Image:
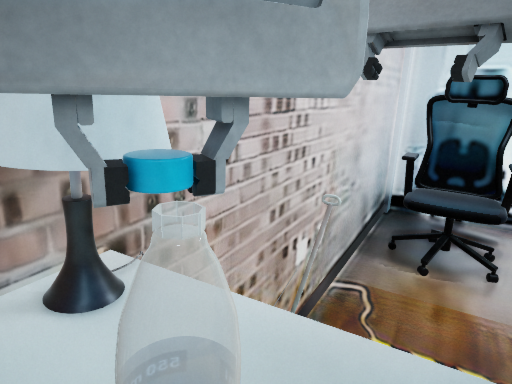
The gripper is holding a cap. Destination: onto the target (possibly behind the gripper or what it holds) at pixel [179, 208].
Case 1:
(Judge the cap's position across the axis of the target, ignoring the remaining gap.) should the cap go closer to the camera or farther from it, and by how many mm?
farther from the camera, 2.6 mm
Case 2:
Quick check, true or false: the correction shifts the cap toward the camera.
False
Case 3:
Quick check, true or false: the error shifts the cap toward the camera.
True
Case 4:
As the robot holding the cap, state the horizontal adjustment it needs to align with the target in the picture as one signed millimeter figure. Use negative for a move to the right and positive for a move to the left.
-8.9 mm
